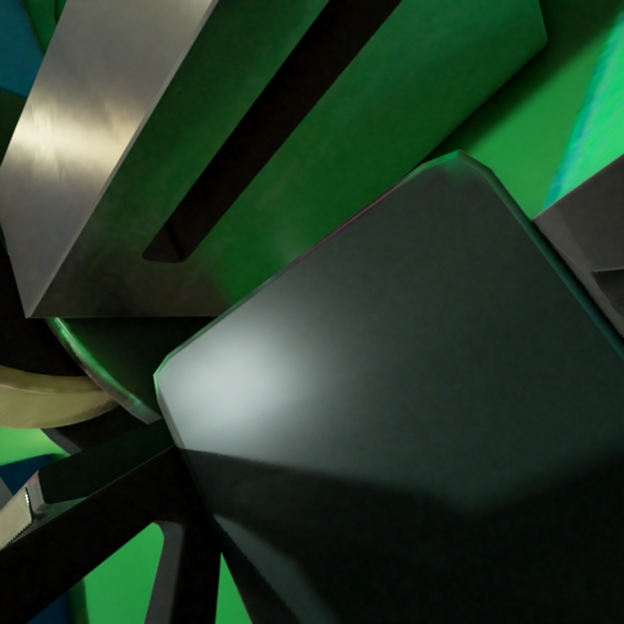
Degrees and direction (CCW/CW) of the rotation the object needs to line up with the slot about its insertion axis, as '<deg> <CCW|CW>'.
11.5 CCW

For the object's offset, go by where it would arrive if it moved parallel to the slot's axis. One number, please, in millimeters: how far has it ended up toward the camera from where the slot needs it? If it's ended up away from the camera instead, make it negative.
-3.1 mm

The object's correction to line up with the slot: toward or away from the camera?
Toward

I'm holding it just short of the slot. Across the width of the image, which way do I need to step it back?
To the right.

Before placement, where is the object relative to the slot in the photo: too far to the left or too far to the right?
It's too far to the left.

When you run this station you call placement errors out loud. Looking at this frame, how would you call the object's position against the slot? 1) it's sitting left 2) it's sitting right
1

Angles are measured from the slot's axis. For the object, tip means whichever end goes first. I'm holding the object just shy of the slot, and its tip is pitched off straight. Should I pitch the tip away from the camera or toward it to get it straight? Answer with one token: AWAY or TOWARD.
AWAY

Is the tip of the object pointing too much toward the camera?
Yes
